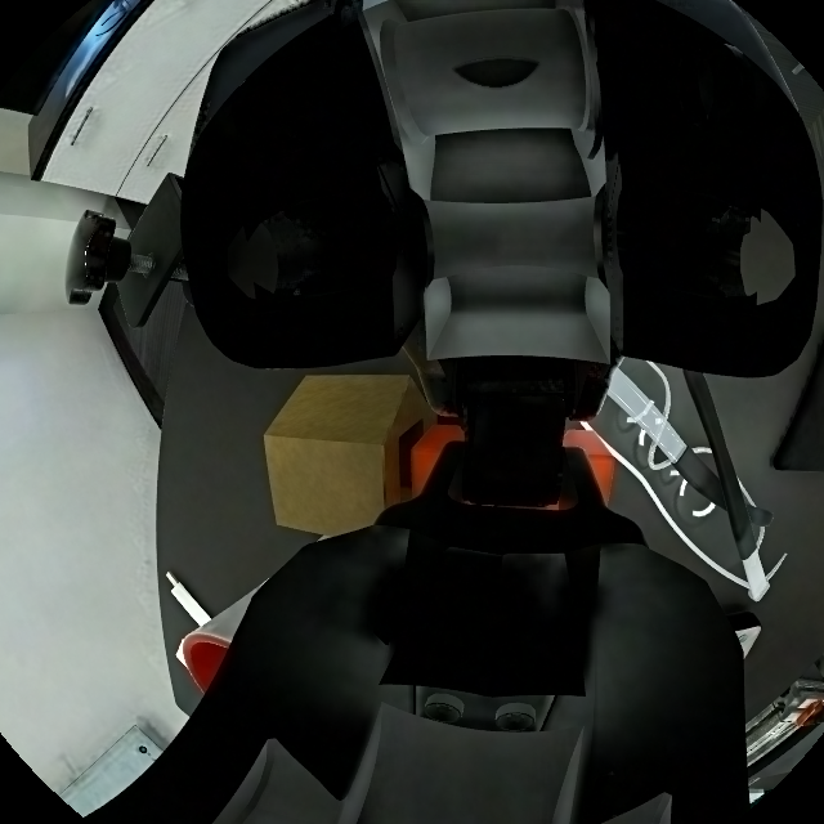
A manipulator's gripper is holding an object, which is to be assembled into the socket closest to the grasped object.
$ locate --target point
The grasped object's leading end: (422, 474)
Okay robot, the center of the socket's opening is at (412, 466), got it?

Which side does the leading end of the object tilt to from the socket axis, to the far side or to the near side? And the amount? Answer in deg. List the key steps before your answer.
If it were straight, the object would be seen about 76° from end-on
It's seen about 76° from end-on
Its rear end leans 76 - 76 = 0°
Answer: 0°
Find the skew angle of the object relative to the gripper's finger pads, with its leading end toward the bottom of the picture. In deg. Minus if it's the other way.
0
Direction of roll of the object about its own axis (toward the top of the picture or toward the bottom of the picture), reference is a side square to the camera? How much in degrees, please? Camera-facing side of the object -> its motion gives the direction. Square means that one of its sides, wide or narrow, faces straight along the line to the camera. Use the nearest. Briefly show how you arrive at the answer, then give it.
Across its leading end, its midline runs from (422, 434) to (423, 511)
Square to the camera, that would run from (426, 433) to (419, 516)
So it's rolled about 23° toward the bottom of the picture
Answer: Down, 23°
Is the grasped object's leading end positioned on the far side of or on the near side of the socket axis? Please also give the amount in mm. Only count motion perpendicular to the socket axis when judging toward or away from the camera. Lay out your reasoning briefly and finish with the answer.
Leading end at (422, 474), socket at (412, 466)
Gap along the axis ≈ 5.1 mm
Pushed straight in, it lands at (409, 473)
Its miss has a component of 3.4 px to the near side
Scale that way ≈ 0.76 px/mm
Offset = 3.4 / 0.76 = 4.5 mm
Answer: Near side, 4.5 mm
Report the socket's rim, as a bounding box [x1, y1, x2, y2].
[398, 417, 423, 523]
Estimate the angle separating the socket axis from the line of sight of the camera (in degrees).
75°
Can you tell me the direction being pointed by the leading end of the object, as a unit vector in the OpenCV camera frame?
[-0.96, -0.03, 0.28]
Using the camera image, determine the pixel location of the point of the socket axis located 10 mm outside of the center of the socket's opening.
(439, 468)
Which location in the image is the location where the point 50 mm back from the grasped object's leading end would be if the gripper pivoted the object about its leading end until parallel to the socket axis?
(568, 483)
